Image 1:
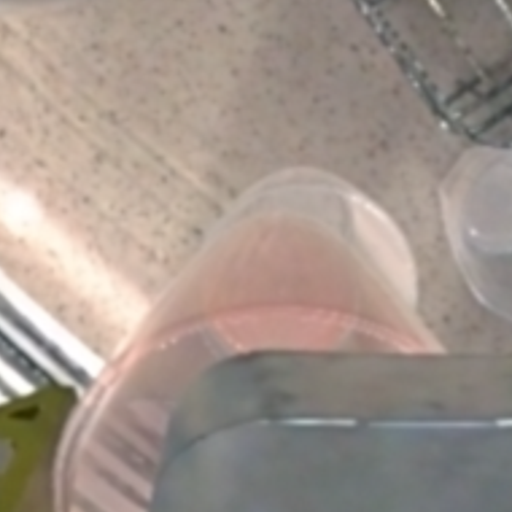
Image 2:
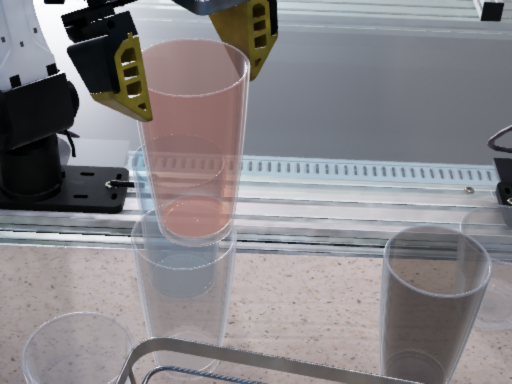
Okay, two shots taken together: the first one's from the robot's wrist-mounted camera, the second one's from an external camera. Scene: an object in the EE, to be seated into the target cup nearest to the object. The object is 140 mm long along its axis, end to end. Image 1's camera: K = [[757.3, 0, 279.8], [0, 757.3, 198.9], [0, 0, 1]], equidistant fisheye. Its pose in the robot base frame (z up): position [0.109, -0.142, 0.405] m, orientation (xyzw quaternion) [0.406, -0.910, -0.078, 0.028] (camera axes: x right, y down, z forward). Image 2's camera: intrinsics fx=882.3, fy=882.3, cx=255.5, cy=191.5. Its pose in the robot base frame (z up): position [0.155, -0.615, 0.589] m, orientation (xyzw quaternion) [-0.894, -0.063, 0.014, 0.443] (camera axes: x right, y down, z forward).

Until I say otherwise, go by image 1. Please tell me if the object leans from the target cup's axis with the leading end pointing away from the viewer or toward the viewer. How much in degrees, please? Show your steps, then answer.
Leading end at (279, 291)
50 mm back along its center line: (279, 343)
If it were straight, that would be at (277, 340)
The difference has a component of 2.6 px away from the viewer
At about 3.24 px/mm, that's 2.6 / 3.24 = 0.8 mm
Its rear end leans asin(0.8 / 50) = 1° that way, so its leading end points toward the viewer
Final answer: toward, 1 degree
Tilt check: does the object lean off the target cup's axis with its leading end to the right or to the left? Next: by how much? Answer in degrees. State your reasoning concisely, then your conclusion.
Leading end at (279, 291)
50 mm back along its center line: (279, 343)
If it were straight, that would be at (277, 340)
The difference has a component of 2.2 px to the right
At about 3.48 px/mm, that's 2.2 / 3.48 = 0.6 mm
Its rear end leans asin(0.6 / 50) = 1° that way, so its leading end points to the left
Final answer: left, 1 degree
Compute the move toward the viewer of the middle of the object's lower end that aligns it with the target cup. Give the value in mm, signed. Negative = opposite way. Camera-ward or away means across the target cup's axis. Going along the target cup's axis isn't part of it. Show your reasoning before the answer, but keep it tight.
Image 1: leading end at (279, 291), target cup at (305, 294)
Image 2: leading end at (196, 223), target cup at (184, 234)
Let g be the gap along the axis, d the offset away from image 1's camera, and s the offset to the right in image 1
s ≈ -9.1 mm
In image 1 it looks -1.6 mm out along the axis: 0.29 g + 0.96 d + 0.05 s = -1.6
In image 2 it looks 8.2 mm out along the axis: 0.76 g + 0.51 d - 0.39 s = 8.2
Solving: g = 8.7 mm, d = -3.8 mm
Final answer: -3.8
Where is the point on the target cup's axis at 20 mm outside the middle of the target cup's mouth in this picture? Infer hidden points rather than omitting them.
(306, 311)
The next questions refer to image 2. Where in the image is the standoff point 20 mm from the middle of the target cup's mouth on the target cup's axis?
(183, 214)
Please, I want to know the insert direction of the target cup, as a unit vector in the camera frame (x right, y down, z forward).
[-0.03, 0.79, 0.61]
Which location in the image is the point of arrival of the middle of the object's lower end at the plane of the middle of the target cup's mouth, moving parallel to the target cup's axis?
(196, 231)
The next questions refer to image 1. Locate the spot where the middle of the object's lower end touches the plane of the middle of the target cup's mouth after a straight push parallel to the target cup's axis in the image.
(279, 284)
